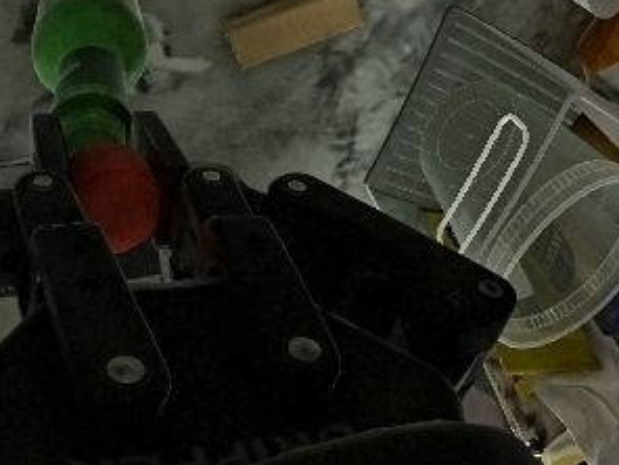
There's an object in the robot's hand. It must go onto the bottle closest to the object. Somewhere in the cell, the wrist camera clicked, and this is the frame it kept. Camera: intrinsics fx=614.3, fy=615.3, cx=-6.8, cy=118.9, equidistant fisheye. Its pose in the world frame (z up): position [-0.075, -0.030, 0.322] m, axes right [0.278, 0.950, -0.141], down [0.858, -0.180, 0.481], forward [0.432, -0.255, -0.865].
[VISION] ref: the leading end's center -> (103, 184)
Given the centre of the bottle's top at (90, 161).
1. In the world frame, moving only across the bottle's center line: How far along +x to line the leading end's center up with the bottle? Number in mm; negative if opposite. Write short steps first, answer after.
Move right ≈ -3.6 mm, along [0.19, 0.98, 0.00]
Move to the far side ≈ 6.3 mm, along [0.98, -0.19, 0.00]
x: -3.6 × 0.19 + 6.3 × 0.98 = 5.5 mm
Final answer: 5.5
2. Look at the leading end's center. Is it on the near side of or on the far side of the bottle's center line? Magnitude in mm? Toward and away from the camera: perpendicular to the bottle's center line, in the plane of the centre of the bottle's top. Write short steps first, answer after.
Leading end at (103, 184), bottle at (90, 161)
Gap along the axis ≈ 20.6 mm
Pushed straight on, it lands at (103, 142)
Its miss has a component of 19.0 px to the near side
Scale that way ≈ 3.02 px/mm
Offset = 19.0 / 3.02 = 6.3 mm
Final answer: Near side, 6.3 mm
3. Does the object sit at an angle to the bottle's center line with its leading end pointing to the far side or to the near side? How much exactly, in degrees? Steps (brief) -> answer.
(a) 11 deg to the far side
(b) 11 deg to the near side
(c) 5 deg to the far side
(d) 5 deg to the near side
If it were straight, the object would be seen about 35° from end-on
It's seen about 30° from end-on
Its back end leans 35 - 30 = 5° to the near side, so its leading end points to the far side
Final answer: c
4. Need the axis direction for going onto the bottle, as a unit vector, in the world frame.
[0.00, 0.00, -1.00]
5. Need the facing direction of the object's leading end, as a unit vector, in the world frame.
[0.07, -0.19, -0.98]
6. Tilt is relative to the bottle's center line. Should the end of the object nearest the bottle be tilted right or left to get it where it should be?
right
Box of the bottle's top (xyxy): [55, 130, 125, 190]
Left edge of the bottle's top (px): (54, 161)
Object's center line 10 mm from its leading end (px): (111, 204)
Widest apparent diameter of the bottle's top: 71 px
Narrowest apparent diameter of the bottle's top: 60 px
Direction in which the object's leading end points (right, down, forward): [-0.02, -0.38, 0.92]
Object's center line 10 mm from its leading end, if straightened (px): (104, 208)
